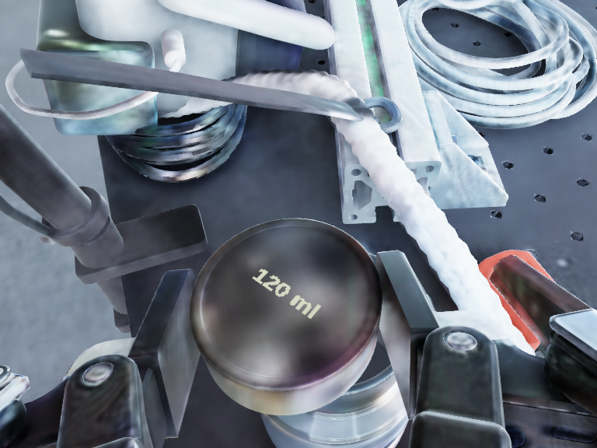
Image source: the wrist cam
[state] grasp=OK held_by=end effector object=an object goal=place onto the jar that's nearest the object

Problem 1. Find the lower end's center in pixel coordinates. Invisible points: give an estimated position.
[290, 324]
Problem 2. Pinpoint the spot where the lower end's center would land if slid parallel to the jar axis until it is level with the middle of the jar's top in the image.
[290, 329]
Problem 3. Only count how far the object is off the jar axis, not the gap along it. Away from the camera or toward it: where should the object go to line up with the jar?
Away from it
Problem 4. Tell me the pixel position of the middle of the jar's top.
[337, 312]
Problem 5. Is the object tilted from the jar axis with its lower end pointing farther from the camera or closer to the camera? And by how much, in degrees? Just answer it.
Closer, 1°
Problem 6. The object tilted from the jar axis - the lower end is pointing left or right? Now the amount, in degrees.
0°
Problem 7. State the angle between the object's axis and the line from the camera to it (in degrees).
28°
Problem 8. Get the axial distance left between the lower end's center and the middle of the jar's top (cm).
0.33 cm
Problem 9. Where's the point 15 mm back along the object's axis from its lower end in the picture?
[286, 295]
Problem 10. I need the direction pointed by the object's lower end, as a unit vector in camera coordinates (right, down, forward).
[0.05, 0.64, 0.77]
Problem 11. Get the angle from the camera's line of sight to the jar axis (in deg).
28°
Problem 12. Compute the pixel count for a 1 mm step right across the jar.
3.5
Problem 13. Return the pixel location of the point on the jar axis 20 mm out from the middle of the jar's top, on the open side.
[339, 274]
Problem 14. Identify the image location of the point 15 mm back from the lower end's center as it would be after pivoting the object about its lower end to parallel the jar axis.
[286, 296]
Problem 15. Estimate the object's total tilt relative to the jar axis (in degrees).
2°
